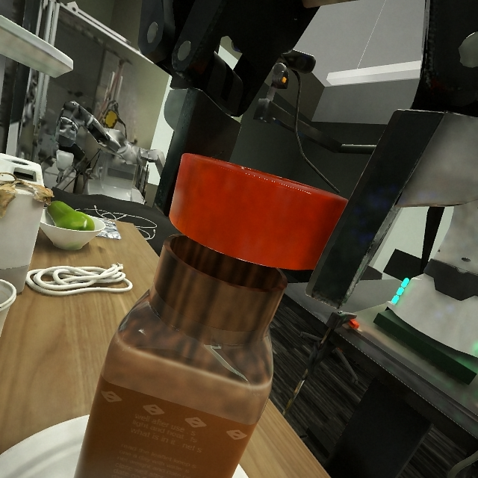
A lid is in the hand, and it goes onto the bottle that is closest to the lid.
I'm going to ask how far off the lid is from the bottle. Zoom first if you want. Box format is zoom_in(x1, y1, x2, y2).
zoom_in(90, 170, 360, 440)
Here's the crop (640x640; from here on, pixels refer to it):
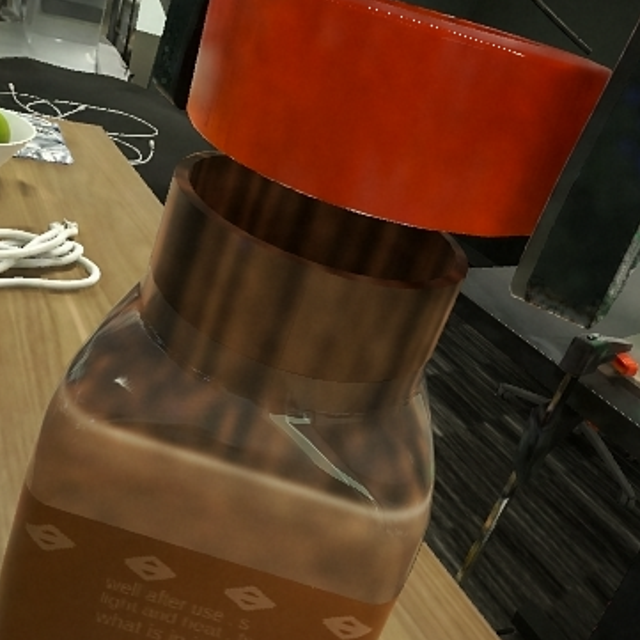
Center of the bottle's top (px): x=327, y=207
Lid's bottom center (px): x=377, y=146
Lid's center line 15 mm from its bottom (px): x=414, y=21
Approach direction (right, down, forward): [-0.34, 0.92, 0.22]
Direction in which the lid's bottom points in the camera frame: [-0.26, 0.92, 0.30]
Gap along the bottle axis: 9.5 mm
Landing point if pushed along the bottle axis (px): x=350, y=217
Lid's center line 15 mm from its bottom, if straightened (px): x=423, y=24
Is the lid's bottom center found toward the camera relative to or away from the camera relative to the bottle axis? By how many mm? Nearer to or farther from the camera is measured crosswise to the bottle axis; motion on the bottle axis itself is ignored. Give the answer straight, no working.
Toward, 0.4 mm
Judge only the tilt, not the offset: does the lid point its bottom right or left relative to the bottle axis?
Right
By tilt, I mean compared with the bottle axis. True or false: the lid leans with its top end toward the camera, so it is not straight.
True
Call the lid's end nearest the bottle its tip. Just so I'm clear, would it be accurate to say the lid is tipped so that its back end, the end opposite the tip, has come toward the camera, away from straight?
Yes
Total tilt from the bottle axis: 7 degrees
